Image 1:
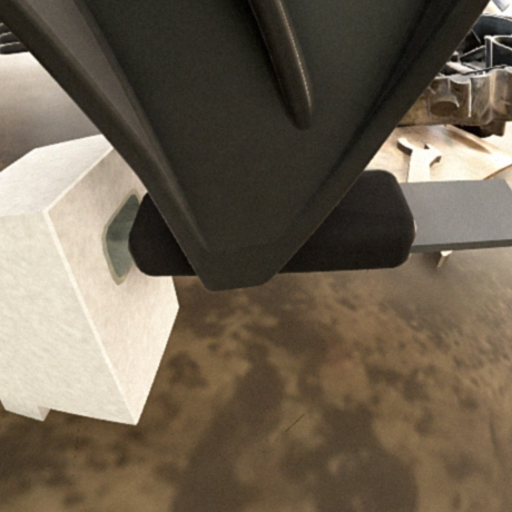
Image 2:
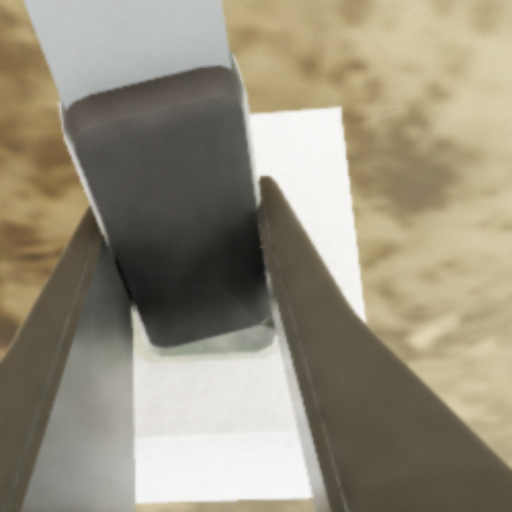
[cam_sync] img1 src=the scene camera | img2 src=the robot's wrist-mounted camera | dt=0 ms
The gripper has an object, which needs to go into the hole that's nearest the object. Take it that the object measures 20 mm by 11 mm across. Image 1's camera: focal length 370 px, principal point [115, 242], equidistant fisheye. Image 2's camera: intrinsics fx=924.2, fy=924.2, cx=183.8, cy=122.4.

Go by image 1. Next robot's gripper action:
Twist the object 12° clockwise, as seen from its back end. Then guide it straight in.

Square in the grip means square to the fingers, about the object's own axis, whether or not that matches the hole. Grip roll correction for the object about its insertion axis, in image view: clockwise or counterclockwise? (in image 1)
clockwise

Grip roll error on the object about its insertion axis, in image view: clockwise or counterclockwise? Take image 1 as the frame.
counterclockwise

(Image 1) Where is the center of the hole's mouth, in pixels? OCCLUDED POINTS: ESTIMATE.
[127, 233]

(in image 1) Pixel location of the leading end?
[139, 231]

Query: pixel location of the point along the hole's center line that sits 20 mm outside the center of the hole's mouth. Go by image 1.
[217, 227]

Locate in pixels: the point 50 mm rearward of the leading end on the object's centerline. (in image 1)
[377, 216]

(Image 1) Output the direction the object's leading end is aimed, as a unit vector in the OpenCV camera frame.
[-0.90, 0.05, 0.44]

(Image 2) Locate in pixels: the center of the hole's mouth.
[208, 317]

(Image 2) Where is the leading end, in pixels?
[207, 312]

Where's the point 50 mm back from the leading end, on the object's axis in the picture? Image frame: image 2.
[154, 109]

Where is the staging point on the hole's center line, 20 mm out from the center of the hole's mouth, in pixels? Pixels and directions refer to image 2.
[190, 253]

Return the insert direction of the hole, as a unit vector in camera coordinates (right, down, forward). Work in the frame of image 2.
[0.14, 0.61, 0.78]

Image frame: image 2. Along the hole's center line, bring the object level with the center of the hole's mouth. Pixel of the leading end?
[210, 321]

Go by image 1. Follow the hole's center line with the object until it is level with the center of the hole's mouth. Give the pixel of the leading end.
[126, 231]
